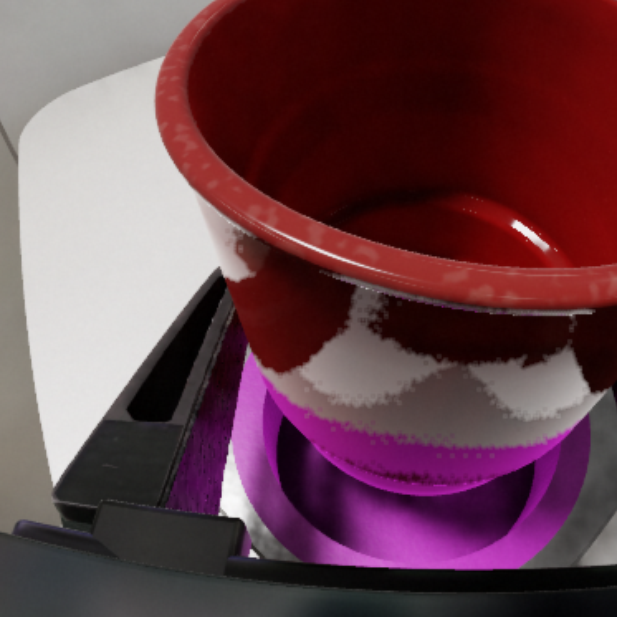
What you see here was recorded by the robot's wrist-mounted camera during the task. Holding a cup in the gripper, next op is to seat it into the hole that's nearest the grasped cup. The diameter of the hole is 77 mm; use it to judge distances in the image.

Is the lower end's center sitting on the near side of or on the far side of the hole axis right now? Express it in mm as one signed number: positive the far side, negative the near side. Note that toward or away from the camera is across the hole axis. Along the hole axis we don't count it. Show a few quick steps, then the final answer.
Lower end at [421, 364], hole at [415, 410]
Gap along the axis ≈ 5.7 mm
Pushed straight in, it lands at [419, 374]
Its miss has a component of 36.2 px to the far side
Scale that way ≈ 3.46 px/mm
Offset = 36.2 / 3.46 = 10.5 mm
So: 10.5

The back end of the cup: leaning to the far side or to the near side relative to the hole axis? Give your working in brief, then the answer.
If it were straight, the cup would be seen about 30° from end-on
It's seen about 28° from end-on
Its back end leans 30 - 28 = 2° to the near side, so its lower end points to the far side
So: near side
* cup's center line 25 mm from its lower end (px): [432, 309]
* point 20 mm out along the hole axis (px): [422, 372]
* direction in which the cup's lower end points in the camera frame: [0.01, 0.51, 0.86]
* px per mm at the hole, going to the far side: 3.6
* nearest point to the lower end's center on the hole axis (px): [417, 400]
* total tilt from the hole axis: 2°
